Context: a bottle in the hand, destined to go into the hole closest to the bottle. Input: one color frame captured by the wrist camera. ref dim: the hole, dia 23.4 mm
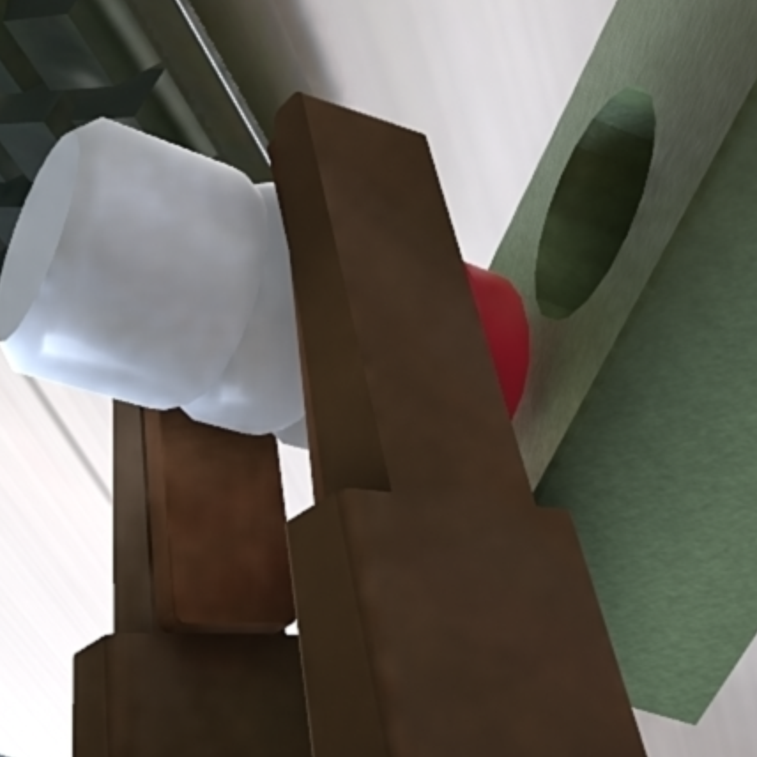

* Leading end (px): (468, 376)
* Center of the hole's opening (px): (590, 202)
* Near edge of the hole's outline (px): (638, 207)
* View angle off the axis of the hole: 71°
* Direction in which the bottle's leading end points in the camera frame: [0.83, 0.31, 0.46]
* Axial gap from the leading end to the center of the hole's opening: 4 mm
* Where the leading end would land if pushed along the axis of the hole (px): (505, 388)
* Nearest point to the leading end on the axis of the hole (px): (552, 188)
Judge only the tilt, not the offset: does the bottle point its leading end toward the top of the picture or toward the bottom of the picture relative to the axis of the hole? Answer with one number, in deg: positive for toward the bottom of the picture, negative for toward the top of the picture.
1
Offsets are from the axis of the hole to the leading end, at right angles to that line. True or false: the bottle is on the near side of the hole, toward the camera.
False
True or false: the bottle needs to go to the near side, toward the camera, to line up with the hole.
True
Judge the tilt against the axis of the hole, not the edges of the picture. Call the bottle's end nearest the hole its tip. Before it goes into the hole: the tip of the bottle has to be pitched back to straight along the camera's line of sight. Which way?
Toward the lens
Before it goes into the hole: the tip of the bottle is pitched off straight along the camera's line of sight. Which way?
Away from the lens
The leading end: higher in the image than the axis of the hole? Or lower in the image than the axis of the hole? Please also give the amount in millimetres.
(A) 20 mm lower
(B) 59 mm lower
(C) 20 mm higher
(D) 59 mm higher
A
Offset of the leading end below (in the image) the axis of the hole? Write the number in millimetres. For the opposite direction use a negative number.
20
